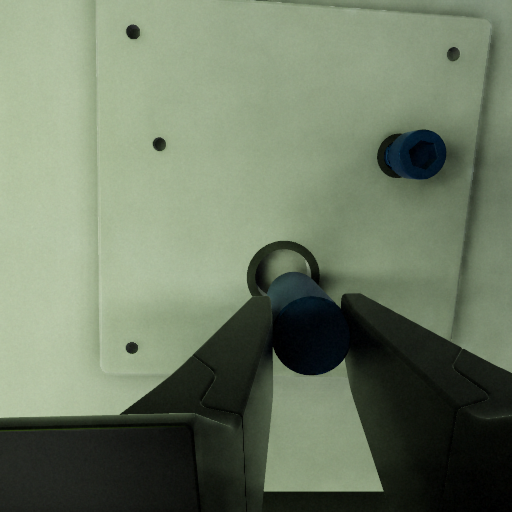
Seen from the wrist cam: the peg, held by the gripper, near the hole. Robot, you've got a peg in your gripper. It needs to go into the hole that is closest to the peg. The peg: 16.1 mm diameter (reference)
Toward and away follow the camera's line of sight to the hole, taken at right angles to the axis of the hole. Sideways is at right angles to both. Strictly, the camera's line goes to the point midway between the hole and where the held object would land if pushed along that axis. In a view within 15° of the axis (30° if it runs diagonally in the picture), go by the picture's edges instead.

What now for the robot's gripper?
Tilt the peg's back end 8° to the far side, pivoting on its leading end. Move the peg 6.6 mm to the near side. Then slide it straight in.
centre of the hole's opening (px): (283, 277)
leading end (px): (293, 298)
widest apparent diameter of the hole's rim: 57 px
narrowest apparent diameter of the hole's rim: 54 px
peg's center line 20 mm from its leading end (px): (299, 310)
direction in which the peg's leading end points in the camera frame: [0.00, -0.07, 1.00]
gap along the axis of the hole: 2.5 mm
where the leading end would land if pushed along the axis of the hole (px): (292, 295)
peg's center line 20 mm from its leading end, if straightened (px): (304, 319)
